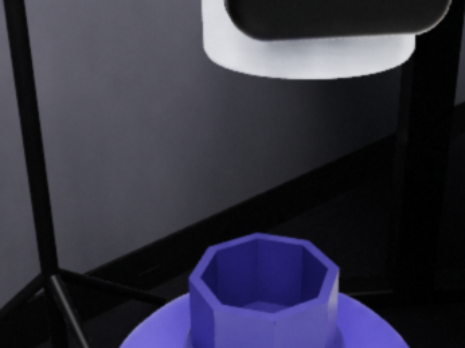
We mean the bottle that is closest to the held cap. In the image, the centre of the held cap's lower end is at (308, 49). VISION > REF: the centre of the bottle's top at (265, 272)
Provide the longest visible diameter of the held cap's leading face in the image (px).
209
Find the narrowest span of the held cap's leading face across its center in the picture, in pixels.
55
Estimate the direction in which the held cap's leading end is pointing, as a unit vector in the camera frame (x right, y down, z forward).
[0.01, 0.94, 0.35]
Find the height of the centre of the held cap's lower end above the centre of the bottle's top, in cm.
2.96
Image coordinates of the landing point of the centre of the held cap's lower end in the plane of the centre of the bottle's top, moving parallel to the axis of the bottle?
(302, 257)
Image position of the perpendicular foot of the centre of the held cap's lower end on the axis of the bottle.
(266, 58)
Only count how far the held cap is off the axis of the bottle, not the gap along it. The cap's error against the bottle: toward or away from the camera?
Away
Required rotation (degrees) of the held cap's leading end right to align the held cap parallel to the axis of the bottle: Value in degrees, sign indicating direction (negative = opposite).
-1.2
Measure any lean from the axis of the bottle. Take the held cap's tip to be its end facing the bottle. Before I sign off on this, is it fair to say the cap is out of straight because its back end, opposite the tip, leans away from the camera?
Yes
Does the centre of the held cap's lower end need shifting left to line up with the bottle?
Yes
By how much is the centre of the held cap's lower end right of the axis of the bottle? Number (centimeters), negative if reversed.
0.49
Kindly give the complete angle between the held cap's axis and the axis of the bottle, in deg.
2.9
